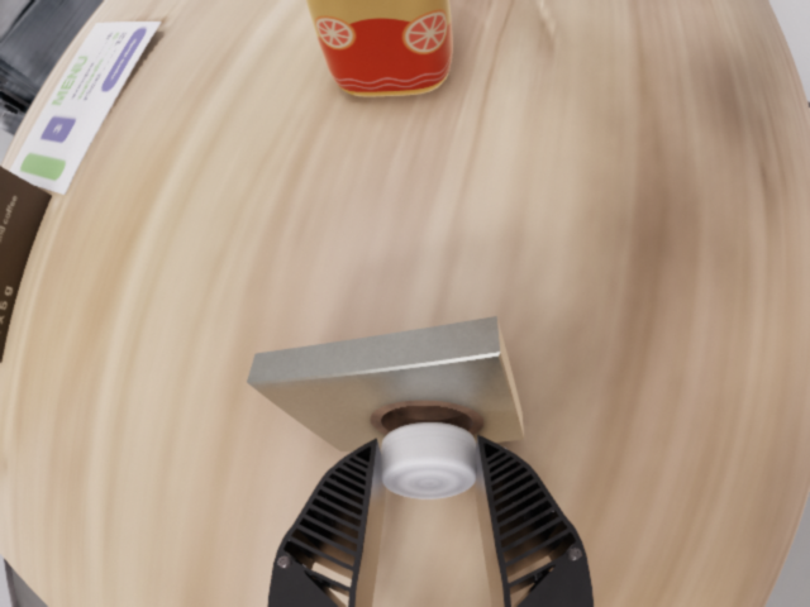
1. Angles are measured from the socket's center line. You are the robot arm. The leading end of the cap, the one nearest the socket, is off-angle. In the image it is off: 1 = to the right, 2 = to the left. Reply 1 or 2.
2
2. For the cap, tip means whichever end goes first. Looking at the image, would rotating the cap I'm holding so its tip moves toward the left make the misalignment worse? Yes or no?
Yes
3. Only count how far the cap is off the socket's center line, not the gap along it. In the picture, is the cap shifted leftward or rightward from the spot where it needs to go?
It's shifted rightward.
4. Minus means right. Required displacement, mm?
1 mm
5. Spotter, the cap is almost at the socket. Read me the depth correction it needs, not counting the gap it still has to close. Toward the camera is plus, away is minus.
-3 mm
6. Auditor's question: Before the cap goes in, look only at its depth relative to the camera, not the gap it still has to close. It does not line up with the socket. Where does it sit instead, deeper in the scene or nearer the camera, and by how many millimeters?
Nearer the camera, 3 mm
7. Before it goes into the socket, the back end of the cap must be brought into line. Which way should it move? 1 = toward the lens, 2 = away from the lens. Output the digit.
2
